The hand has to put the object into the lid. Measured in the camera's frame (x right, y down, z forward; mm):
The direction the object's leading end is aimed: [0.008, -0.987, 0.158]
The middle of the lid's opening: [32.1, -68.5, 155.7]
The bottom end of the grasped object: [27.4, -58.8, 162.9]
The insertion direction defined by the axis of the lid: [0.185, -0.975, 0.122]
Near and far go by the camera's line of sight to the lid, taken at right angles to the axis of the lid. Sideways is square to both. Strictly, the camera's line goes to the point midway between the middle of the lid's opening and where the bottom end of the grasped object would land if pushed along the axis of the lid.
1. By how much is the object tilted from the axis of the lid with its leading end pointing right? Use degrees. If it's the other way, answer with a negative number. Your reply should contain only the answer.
-10.3
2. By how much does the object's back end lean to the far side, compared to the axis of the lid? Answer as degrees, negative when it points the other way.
-1.0
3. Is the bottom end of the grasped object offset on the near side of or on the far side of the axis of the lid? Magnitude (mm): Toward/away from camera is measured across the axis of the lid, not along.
8.0 mm to the far side
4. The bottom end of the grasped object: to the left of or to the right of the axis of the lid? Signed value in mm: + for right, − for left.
-3.8
